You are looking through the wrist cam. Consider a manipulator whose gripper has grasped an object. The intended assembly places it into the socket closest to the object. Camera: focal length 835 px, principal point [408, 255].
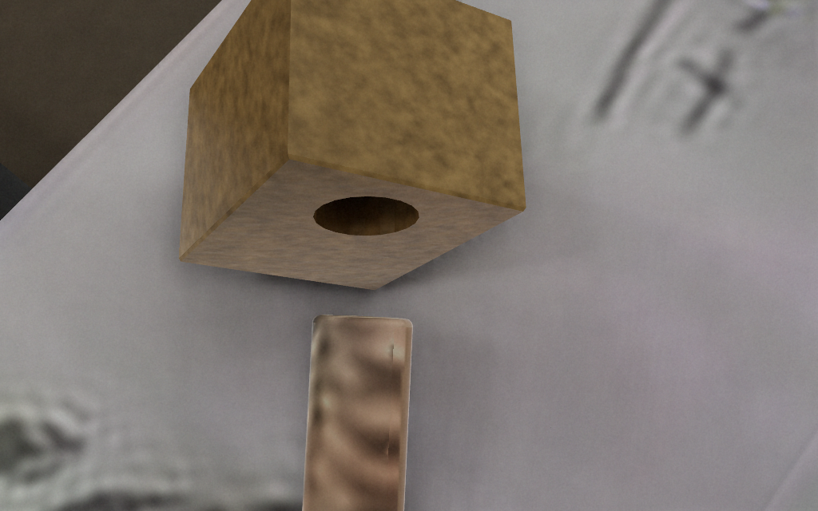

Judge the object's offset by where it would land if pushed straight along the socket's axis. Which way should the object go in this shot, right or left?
It should go right.
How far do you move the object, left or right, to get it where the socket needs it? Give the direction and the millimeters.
0.6 mm right
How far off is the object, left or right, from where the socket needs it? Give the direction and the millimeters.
0.6 mm left
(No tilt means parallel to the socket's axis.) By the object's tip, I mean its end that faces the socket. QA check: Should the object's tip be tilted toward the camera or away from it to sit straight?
The tip should be tilted 16° away from the camera.
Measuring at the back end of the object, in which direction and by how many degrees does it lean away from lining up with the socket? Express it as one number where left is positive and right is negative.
+4°
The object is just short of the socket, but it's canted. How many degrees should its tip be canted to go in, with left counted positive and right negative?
+4°
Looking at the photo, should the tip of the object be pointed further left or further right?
It should be pointed further left.
